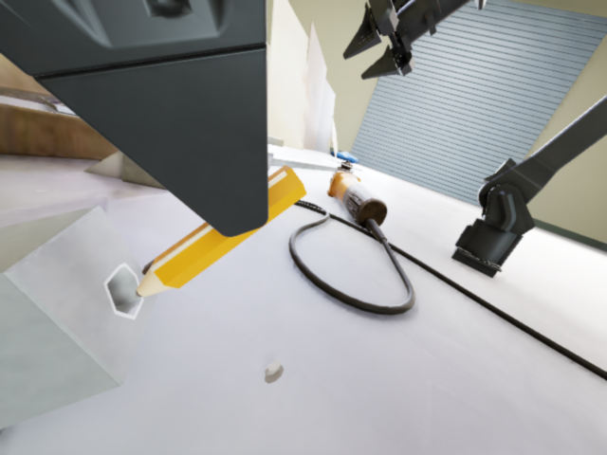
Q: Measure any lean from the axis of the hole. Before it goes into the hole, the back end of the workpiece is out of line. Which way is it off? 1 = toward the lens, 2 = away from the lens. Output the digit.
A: 1

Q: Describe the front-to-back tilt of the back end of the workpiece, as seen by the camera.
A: Leaning toward the camera

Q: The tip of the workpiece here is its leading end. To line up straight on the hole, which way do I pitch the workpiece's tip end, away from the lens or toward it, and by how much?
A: Toward the lens, 7°

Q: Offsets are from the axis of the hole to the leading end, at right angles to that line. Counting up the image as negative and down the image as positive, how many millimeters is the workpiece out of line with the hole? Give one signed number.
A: +2.3 mm

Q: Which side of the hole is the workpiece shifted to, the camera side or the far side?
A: The camera side, 4.6 mm.

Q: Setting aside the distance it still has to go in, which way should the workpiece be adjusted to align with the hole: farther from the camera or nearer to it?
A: Farther

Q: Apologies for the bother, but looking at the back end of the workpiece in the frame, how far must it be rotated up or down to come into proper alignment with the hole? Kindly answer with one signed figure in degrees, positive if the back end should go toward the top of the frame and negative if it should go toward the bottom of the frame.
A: -21°
